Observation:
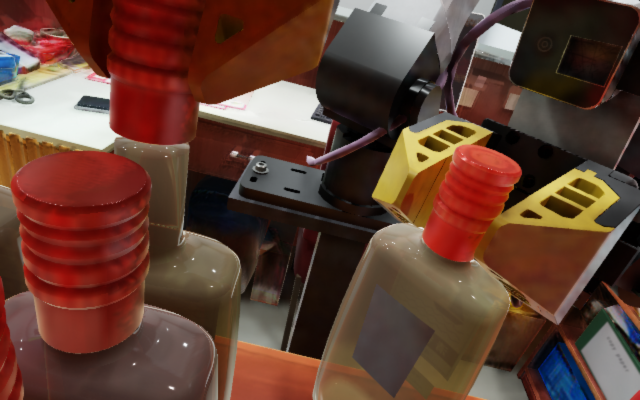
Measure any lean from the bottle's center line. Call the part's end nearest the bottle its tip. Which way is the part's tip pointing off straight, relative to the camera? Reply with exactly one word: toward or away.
toward
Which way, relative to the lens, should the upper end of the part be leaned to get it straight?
Toward the lens
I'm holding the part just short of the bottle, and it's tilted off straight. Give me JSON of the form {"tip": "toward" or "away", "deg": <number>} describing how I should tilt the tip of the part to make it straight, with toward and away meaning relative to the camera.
{"tip": "away", "deg": 4}
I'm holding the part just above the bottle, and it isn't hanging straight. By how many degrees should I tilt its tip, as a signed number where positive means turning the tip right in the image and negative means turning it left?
2°
